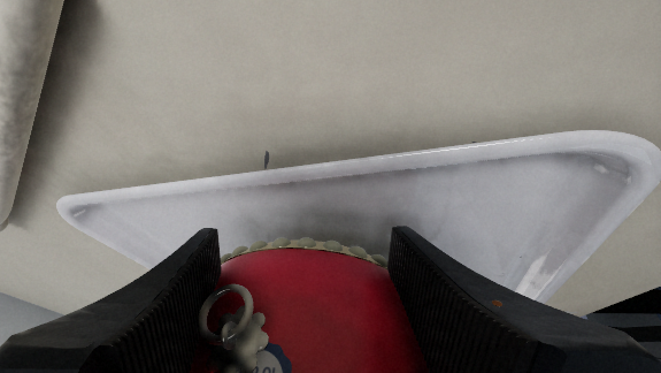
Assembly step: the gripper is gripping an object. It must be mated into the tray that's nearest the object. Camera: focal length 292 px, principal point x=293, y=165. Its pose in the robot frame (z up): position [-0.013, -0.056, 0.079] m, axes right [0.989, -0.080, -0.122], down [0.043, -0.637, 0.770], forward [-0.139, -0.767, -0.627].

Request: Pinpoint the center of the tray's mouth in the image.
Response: x=315, y=271

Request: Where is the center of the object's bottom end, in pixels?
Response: x=312, y=289

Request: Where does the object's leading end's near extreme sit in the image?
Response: x=315, y=238

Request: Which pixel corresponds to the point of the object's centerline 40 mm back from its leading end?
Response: x=306, y=367

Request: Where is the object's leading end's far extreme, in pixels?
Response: x=309, y=323

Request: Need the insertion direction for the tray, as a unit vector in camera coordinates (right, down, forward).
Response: [0.12, -0.77, 0.63]

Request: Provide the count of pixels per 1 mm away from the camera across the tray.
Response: 0.6

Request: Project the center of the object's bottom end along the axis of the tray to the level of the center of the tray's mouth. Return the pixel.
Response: x=313, y=271

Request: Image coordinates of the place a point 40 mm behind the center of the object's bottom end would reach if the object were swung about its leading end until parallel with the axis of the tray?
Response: x=305, y=369

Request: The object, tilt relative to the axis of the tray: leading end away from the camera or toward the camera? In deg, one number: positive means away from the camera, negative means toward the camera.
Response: 9

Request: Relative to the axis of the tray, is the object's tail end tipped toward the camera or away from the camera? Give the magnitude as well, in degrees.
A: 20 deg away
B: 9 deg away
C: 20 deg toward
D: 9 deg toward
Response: D

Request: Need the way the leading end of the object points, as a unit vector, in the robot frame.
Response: [-0.01, -0.16, -0.99]

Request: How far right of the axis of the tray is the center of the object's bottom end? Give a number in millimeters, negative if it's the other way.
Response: -1.0

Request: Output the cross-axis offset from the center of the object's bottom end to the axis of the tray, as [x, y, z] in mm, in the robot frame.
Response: [0.9, -0.8, 0.0]

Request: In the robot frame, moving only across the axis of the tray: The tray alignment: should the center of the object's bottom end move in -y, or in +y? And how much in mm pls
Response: -y, 0.8 mm
